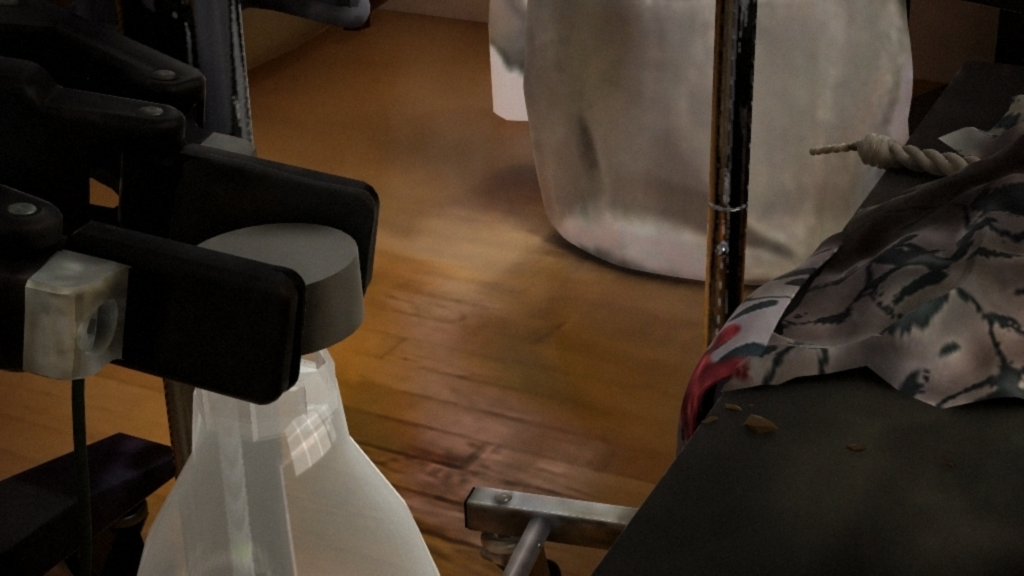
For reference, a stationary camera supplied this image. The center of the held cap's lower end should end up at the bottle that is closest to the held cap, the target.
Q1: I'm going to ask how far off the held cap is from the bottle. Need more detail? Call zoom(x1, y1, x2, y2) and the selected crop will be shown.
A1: zoom(100, 180, 400, 480)
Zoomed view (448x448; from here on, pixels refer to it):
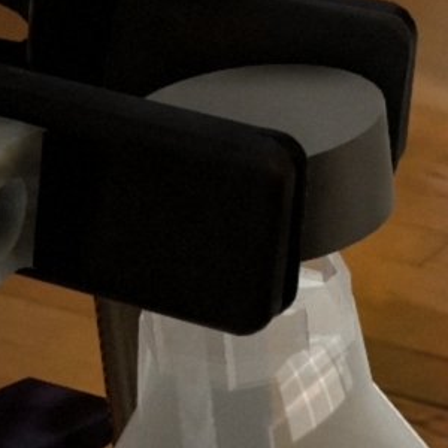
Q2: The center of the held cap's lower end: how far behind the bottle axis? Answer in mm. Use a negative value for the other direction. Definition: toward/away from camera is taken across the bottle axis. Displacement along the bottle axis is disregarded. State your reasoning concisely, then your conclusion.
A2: Bottom at (264, 211), bottle at (243, 272)
Gap along the axis ≈ 8.8 mm
Pushed straight on, it lands at (271, 280)
Its miss has a component of 10.6 px toward the viewer
Scale that way ≈ 3.92 px/mm
Offset = 10.6 / 3.92 = 2.7 mm
Answer: -2.7
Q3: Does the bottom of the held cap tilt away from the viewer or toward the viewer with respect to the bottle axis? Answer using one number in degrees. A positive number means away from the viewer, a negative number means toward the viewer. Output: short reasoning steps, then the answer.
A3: Bottom at (264, 211)
10 mm back along its center line: (254, 130)
If it were straight, that would be at (257, 130)
The difference has a component of 0.5 px away from the viewer
At about 3.58 px/mm, that's 0.5 / 3.58 = 0.1 mm
Its tail end leans asin(0.1 / 10) = 1° that way, so its bottom points toward the viewer
Answer: -1
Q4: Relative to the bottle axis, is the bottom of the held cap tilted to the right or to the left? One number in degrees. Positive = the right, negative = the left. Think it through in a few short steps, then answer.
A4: Bottom at (264, 211)
10 mm back along its center line: (254, 130)
If it were straight, that would be at (257, 130)
The difference has a component of 3.1 px to the left
At about 9.05 px/mm, that's 3.1 / 9.05 = 0.3 mm
Its tail end leans asin(0.3 / 10) = 2° that way, so its bottom points to the right
Answer: 2
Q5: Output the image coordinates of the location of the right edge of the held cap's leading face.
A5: (395, 195)
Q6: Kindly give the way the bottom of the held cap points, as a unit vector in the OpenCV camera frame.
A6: [0.06, 0.91, 0.41]
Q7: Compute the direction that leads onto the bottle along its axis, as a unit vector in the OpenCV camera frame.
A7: [0.02, 0.91, 0.42]
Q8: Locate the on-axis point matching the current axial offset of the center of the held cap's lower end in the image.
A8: (237, 203)
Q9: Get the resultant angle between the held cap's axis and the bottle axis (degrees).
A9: 2°
